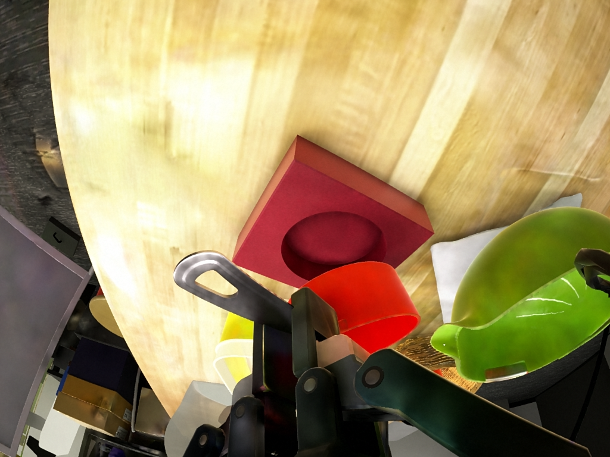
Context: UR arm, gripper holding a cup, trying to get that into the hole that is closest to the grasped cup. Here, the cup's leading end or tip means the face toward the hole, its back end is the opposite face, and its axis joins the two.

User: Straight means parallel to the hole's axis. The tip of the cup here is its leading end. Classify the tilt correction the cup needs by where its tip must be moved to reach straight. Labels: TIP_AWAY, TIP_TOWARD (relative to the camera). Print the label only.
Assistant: TIP_AWAY
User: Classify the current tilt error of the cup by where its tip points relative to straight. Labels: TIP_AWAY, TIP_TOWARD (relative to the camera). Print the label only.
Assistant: TIP_TOWARD
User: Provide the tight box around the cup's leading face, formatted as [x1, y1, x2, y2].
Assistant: [285, 260, 395, 320]
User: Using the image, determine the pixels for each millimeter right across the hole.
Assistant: 1.5
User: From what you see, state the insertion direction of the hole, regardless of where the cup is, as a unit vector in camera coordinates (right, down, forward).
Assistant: [0.04, -0.67, 0.74]
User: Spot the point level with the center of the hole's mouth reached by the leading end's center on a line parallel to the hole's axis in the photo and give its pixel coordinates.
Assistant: (339, 251)
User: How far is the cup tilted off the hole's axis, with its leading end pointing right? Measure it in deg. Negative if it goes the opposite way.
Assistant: -16
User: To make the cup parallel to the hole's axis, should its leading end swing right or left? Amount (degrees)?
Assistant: Right, 16°
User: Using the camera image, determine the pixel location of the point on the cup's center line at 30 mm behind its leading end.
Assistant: (358, 338)
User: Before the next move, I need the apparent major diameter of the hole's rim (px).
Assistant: 106 px
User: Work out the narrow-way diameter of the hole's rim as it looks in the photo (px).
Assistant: 73 px
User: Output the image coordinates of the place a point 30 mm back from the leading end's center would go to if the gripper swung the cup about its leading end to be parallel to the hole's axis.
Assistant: (343, 337)
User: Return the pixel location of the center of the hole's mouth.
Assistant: (334, 252)
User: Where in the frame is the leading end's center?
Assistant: (341, 294)
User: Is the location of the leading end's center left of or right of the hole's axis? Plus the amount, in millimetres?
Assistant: Right, 3.9 mm
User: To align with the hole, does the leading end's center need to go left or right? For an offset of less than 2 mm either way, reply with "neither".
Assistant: Left
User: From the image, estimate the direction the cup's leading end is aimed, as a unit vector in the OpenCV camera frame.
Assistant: [-0.26, -0.75, 0.61]
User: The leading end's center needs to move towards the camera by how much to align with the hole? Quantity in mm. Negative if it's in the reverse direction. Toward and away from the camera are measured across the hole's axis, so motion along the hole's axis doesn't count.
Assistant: -1.2
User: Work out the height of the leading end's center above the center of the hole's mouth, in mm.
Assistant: 36.3 mm
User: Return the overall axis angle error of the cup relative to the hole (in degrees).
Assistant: 19°
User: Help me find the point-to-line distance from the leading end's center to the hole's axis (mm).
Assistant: 4.0 mm
